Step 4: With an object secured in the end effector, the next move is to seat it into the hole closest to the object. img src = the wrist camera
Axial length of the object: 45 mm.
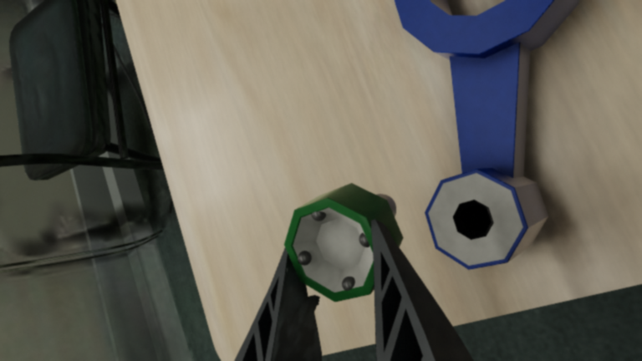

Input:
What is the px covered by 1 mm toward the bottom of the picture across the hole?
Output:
2.7
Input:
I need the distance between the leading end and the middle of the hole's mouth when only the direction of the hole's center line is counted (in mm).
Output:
21
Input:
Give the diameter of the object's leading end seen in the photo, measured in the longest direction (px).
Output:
28
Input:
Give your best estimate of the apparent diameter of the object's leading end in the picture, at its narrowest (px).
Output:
25
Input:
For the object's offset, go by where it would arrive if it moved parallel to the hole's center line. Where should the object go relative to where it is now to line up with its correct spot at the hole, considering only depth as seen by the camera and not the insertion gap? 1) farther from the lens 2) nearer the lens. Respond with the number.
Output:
2
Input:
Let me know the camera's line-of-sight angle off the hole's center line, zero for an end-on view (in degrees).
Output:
19
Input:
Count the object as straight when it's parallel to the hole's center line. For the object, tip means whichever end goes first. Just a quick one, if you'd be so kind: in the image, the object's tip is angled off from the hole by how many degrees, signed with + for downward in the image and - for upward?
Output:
-13°
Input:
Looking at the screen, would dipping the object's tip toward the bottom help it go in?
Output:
Yes
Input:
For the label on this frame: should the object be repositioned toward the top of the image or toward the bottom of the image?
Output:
Bottom
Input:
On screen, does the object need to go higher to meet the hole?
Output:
No
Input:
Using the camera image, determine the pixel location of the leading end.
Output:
[384, 206]
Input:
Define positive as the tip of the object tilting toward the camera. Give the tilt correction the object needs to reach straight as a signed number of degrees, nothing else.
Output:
5
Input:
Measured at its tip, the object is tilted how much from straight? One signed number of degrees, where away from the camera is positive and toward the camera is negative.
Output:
+5°
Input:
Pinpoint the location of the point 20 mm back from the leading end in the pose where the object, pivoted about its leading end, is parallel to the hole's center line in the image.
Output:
[355, 211]
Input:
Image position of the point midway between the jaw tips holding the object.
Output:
[345, 235]
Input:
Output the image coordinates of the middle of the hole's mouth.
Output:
[472, 219]
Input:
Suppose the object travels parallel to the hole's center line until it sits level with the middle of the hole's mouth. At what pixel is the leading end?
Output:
[409, 202]
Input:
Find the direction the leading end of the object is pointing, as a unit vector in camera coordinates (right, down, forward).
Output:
[0.46, -0.24, 0.85]
